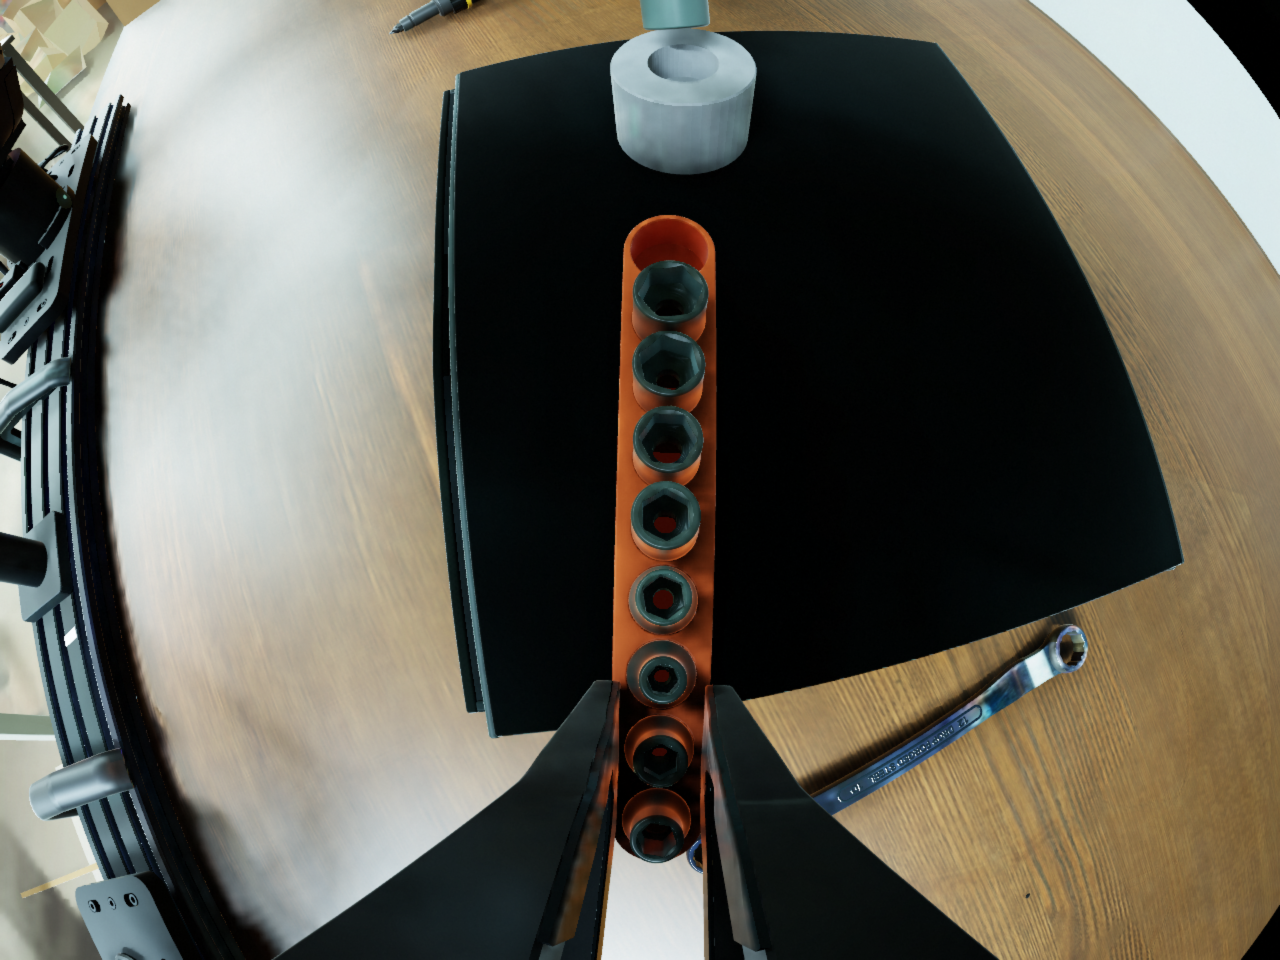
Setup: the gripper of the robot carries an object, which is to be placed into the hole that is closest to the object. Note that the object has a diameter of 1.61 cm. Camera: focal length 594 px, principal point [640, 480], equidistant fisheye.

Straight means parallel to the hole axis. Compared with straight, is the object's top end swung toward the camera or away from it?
The top end is swung away from the camera.
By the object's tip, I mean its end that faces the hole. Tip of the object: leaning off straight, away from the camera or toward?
Toward
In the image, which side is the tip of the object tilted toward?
Right
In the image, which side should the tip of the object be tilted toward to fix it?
Left
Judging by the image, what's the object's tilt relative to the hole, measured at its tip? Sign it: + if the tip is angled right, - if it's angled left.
6°
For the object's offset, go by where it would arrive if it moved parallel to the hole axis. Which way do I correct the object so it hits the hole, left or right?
right
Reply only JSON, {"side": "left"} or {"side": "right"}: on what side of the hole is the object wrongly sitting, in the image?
{"side": "left"}
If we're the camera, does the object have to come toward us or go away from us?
away from us
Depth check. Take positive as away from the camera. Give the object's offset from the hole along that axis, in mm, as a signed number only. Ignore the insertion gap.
-0.7
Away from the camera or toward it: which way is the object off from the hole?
toward
